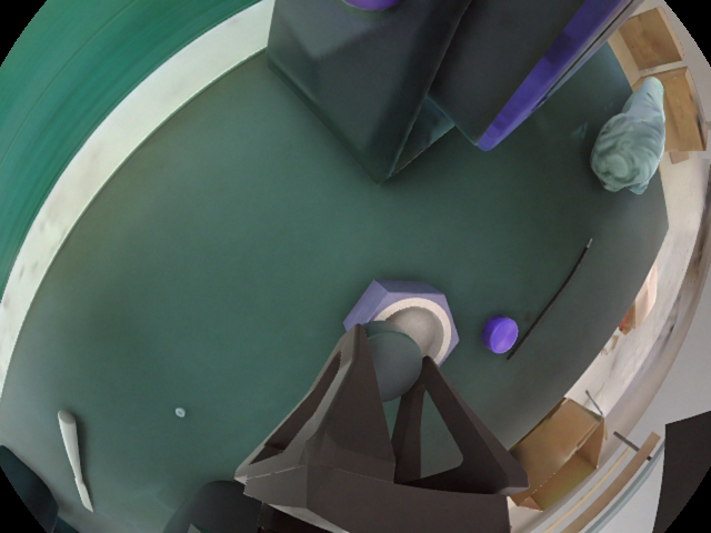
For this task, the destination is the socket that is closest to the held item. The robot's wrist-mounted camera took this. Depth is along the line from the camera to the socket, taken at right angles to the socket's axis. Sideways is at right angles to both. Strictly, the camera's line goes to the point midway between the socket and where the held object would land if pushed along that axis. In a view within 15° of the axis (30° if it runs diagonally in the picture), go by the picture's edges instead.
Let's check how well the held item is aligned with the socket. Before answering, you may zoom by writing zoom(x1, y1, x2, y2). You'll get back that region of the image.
zoom(190, 200, 460, 470)
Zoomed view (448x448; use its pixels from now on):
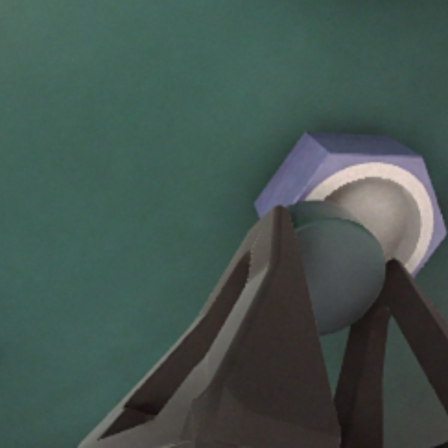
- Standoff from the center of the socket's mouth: 1.1 mm
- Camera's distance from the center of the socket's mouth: 14.7 cm
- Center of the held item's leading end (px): (308, 258)
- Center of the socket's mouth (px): (365, 237)
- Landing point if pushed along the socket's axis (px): (307, 256)
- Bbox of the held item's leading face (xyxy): [244, 199, 367, 310]
